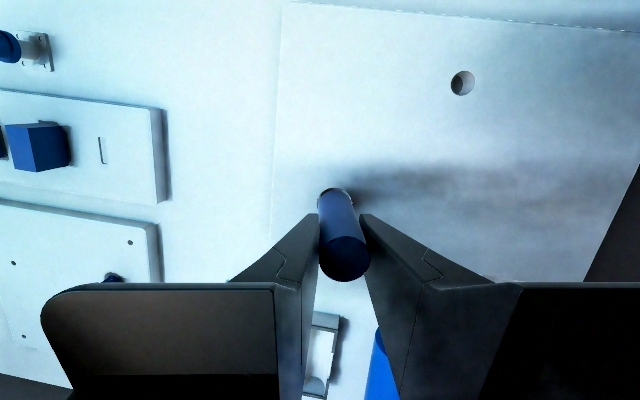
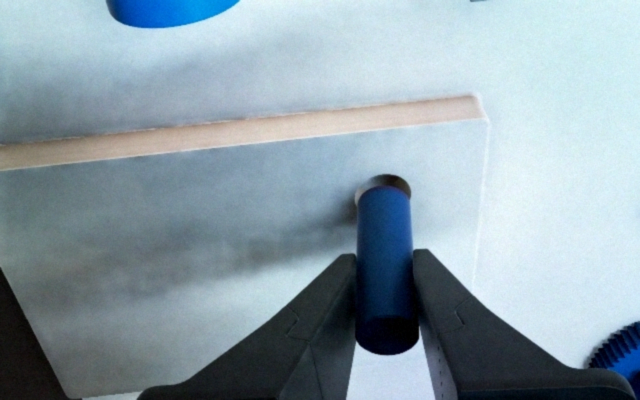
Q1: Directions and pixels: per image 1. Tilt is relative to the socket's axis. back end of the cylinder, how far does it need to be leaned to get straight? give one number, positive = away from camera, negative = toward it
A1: +2°
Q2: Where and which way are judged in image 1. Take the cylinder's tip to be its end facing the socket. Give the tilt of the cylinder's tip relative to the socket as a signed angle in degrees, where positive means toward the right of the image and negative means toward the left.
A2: -8°
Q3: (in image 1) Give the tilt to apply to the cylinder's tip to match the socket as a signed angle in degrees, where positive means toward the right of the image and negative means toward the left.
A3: +8°
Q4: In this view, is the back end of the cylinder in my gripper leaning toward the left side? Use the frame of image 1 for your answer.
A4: No
